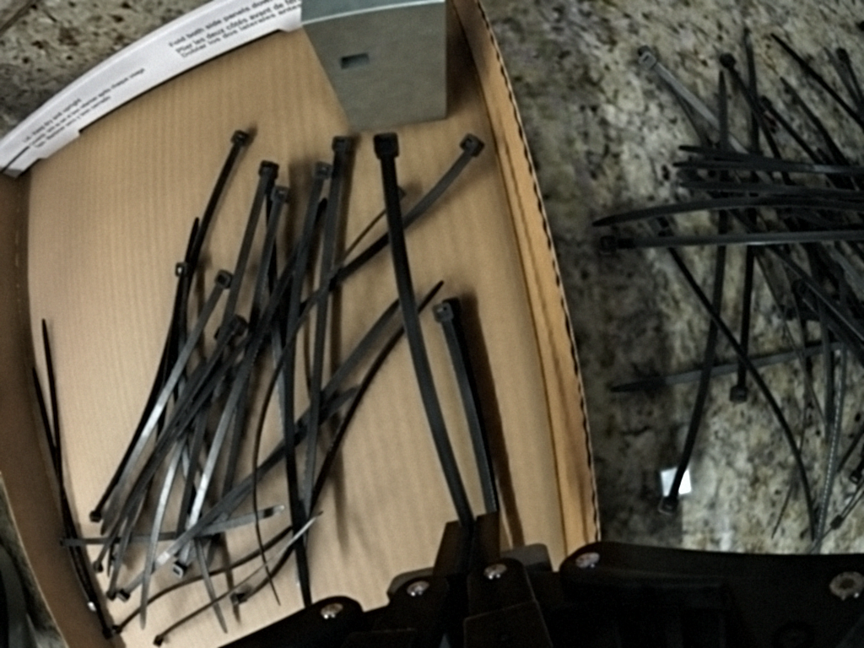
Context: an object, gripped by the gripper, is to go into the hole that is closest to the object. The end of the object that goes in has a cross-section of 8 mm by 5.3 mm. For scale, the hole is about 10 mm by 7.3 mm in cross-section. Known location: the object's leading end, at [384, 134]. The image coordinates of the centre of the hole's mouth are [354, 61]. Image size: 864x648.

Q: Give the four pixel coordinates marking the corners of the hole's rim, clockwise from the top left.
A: [336, 58], [367, 52], [371, 64], [341, 69]
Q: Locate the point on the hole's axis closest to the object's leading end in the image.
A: [360, 138]
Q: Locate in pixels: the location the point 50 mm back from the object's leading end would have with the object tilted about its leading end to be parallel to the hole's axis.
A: [402, 297]
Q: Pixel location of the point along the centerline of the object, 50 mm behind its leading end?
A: [427, 291]
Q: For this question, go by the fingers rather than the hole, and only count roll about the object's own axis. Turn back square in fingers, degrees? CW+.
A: -7°
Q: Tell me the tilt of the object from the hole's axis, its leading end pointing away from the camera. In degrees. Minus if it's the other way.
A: 2
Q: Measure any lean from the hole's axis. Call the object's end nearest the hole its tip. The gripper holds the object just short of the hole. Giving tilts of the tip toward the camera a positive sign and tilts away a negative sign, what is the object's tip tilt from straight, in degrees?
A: -2°
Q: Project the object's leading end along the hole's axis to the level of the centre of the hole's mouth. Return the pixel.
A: [376, 57]
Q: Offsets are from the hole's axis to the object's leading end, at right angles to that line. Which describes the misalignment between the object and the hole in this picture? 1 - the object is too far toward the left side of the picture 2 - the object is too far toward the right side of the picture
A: 2
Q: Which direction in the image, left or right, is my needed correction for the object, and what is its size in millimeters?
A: Left, 7.3 mm
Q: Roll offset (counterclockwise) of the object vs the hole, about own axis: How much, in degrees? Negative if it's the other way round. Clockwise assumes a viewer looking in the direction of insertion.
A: -2
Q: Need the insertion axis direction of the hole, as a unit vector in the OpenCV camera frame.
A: [-0.12, -0.99, 0.02]
